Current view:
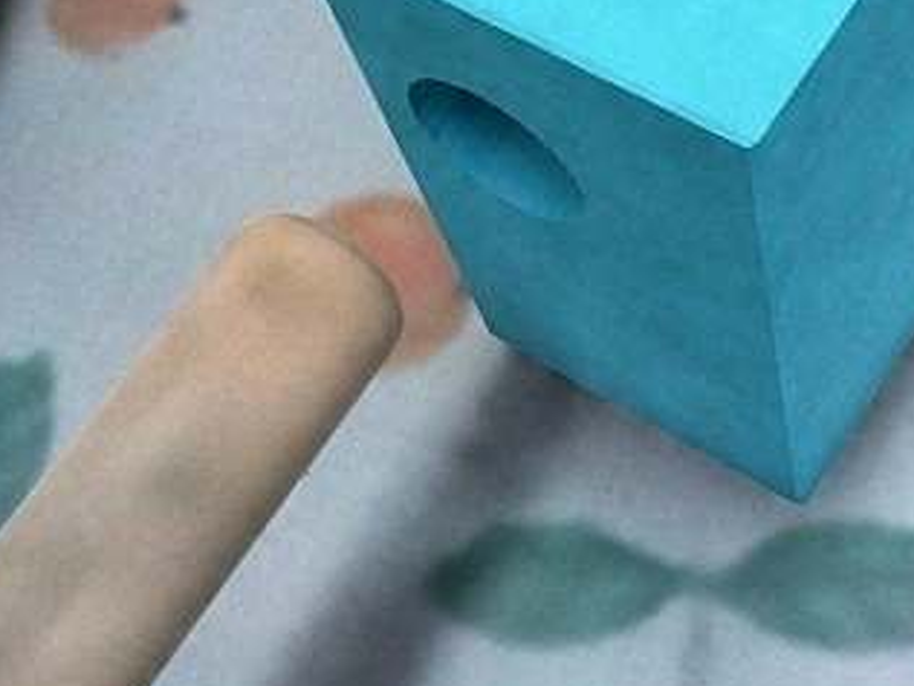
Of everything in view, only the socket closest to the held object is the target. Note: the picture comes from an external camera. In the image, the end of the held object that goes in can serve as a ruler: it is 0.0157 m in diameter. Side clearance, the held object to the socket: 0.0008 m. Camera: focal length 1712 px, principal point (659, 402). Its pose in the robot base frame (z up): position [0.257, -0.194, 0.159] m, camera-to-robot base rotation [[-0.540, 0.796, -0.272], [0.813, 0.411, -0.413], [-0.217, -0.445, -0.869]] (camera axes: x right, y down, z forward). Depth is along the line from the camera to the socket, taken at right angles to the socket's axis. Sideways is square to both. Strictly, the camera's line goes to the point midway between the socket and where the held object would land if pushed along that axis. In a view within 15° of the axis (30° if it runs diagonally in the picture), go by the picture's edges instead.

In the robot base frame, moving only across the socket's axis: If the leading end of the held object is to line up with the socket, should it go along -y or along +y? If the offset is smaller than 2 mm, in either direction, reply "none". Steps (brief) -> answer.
Move right ≈ 5.0 mm, along [0.00, 0.81, -0.59]
Move to the far side ≈ -6.9 mm, along [0.00, -0.59, -0.81]
y: 5.0 × 0.81 + -6.9 × -0.59 = 8.1 mm
Final answer: +y

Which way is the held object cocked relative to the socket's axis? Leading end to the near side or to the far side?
Far side

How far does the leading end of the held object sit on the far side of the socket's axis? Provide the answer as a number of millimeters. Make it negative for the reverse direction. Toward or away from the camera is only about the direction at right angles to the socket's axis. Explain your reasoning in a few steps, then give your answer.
Leading end at (347, 247), socket at (497, 153)
Gap along the axis ≈ 12.0 mm
Pushed straight in, it lands at (432, 137)
Its miss has a component of 27.1 px to the far side
Scale that way ≈ 3.94 px/mm
Offset = 27.1 / 3.94 = 6.9 mm
Final answer: +6.9

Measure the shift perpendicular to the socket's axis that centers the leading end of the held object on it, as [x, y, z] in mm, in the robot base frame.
[0.0, 8.1, 2.6]

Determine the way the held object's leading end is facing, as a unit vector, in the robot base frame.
[-1.00, -0.05, -0.05]
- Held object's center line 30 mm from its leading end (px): (122, 547)
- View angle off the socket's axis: 71°
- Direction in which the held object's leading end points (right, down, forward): [0.51, -0.79, 0.33]
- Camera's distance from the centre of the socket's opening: 14.0 cm
